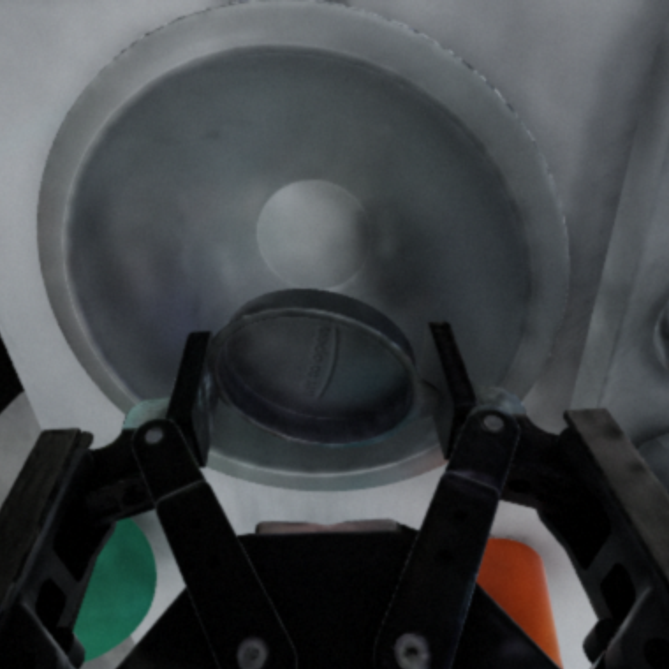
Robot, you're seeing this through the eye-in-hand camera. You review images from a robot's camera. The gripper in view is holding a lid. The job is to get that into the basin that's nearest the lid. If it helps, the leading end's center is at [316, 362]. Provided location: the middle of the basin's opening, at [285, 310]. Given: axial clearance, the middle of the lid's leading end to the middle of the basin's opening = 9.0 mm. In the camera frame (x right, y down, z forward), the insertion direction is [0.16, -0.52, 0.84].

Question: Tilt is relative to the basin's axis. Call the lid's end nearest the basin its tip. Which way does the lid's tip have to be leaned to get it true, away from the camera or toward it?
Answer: Away
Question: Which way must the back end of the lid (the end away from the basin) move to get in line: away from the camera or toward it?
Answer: Toward it
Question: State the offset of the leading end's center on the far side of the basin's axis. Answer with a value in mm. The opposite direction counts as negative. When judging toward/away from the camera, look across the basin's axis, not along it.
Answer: 9.1
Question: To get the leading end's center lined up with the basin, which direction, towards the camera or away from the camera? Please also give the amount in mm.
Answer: towards, 9.1 mm
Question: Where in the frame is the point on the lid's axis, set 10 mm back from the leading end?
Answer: [311, 387]
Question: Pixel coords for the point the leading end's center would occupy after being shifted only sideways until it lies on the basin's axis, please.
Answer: [279, 324]
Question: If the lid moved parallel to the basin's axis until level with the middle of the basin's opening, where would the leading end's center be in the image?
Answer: [320, 346]
